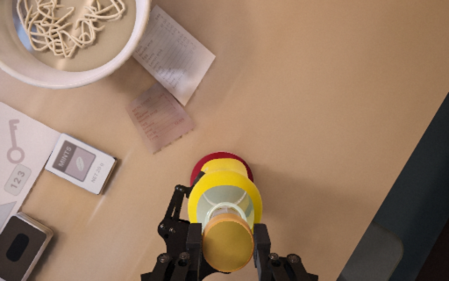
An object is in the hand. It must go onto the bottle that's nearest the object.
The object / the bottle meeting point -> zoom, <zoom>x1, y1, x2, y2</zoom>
<zoom>170, 161, 290, 281</zoom>
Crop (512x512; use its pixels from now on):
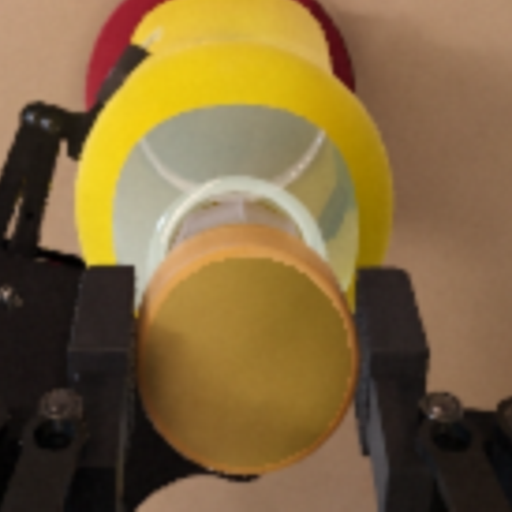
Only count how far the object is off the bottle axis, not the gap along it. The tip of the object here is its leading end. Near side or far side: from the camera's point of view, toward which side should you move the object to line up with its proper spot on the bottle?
Far side
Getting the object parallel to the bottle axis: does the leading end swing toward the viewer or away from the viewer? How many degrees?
toward, 6°
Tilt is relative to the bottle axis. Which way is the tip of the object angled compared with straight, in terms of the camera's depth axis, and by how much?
Away from the camera, 6°
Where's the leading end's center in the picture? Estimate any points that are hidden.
(243, 332)
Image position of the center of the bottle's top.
(238, 291)
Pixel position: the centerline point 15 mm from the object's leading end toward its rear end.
(247, 358)
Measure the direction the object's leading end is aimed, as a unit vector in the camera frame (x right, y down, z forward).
[-0.03, 0.08, 1.00]
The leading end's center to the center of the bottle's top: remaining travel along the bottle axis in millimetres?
28 mm
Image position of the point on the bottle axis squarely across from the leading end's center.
(242, 350)
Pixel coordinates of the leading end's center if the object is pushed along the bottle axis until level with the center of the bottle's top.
(239, 274)
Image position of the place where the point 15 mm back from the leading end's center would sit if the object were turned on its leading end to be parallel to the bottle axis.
(245, 370)
